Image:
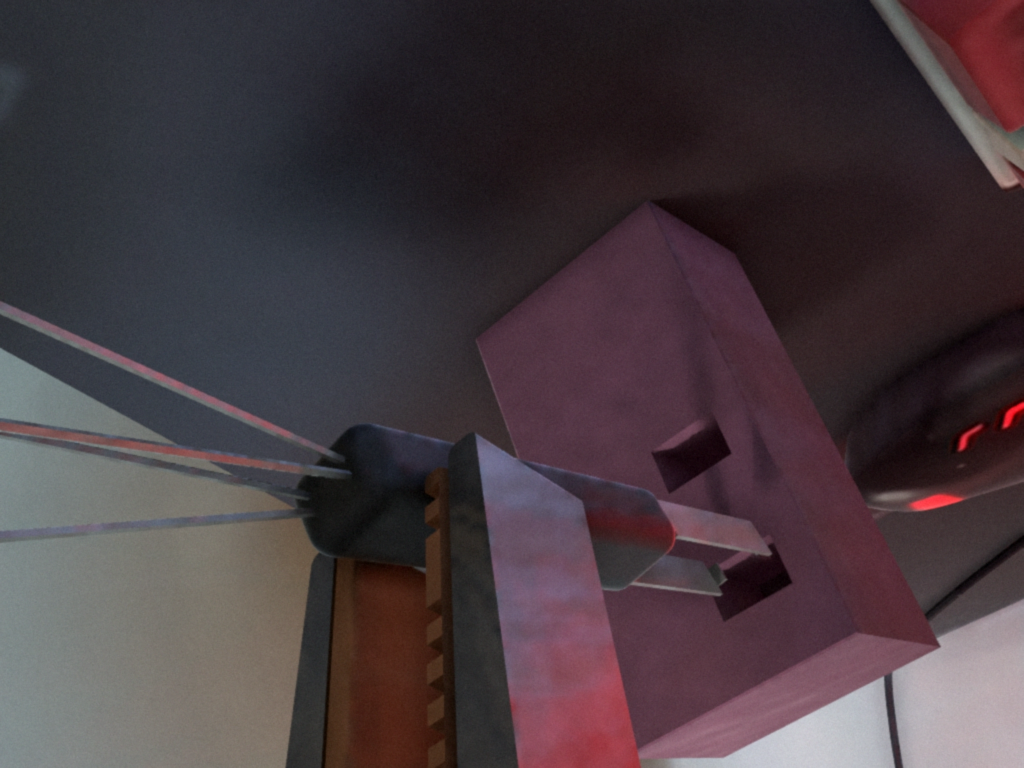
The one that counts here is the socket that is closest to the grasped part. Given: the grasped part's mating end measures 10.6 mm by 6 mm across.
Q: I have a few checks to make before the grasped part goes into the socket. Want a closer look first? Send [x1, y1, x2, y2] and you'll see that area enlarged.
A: [580, 450, 840, 710]
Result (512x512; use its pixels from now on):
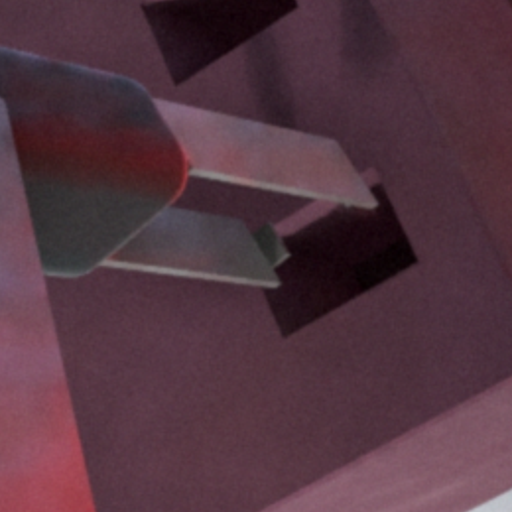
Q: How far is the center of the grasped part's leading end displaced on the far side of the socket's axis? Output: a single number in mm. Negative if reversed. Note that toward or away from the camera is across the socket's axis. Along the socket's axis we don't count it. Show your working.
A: Leading end at [308, 214], socket at [328, 252]
Gap along the axis ≈ 4.3 mm
Pushed straight in, it lands at [336, 221]
Its miss has a component of 2.2 px toward the camera
Scale that way ≈ 11.53 px/mm
Offset = 2.2 / 11.53 = 0.2 mm
Answer: -0.2
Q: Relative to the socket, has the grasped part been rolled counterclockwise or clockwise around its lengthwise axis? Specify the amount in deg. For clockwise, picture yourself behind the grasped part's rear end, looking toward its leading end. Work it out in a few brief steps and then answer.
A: Across its leading end, its midline runs from [259, 256] to [360, 172]
Matched to the socket, that would run from [254, 247] to [364, 181]
So it's rolled about 8° counterclockwise
Answer: 8° counterclockwise
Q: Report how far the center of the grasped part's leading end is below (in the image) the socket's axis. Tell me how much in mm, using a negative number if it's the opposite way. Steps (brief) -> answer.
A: Leading end at [308, 214], socket at [328, 252]
Gap along the axis ≈ 4.3 mm
Pushed straight in, it lands at [336, 221]
Its miss has a component of 32.6 px up in the image
Scale that way ≈ 12.98 px/mm
Offset = 32.6 / 12.98 = 2.5 mm
Answer: -2.5
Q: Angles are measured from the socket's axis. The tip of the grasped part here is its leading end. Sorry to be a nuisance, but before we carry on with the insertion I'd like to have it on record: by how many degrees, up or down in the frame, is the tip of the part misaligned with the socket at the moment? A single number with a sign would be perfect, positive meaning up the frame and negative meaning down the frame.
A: +2°
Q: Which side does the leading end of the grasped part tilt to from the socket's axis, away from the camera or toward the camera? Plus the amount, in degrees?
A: 1° away
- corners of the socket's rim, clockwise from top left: [242, 244], [373, 165], [418, 261], [283, 339]
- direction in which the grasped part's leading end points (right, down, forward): [0.63, 0.20, 0.75]
